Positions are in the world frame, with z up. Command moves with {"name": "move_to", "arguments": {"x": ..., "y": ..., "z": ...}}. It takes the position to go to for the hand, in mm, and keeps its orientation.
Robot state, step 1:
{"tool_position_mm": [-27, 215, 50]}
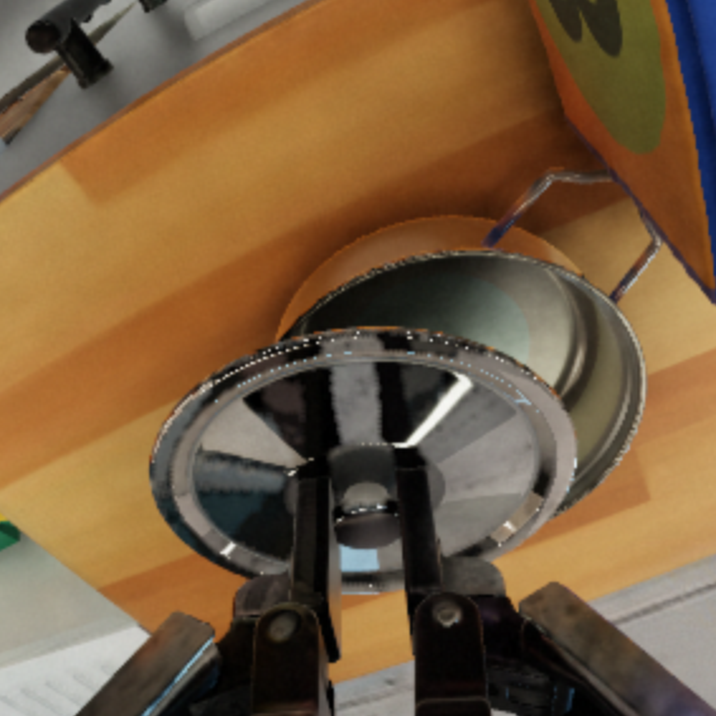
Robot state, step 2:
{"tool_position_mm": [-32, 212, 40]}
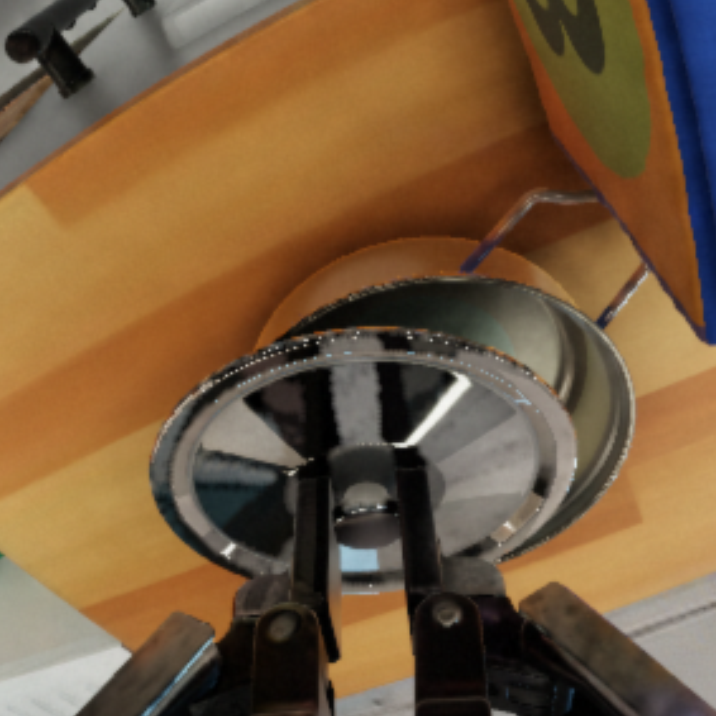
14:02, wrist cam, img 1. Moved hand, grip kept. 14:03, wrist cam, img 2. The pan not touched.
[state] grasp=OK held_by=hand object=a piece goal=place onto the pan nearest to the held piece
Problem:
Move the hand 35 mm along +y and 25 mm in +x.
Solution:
{"name": "move_to", "arguments": {"x": -7, "y": 247, "z": 40}}
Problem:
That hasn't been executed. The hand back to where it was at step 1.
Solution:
{"name": "move_to", "arguments": {"x": -27, "y": 215, "z": 50}}
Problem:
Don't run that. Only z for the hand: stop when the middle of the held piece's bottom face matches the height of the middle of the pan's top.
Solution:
{"name": "move_to", "arguments": {"x": -32, "y": 212, "z": 34}}
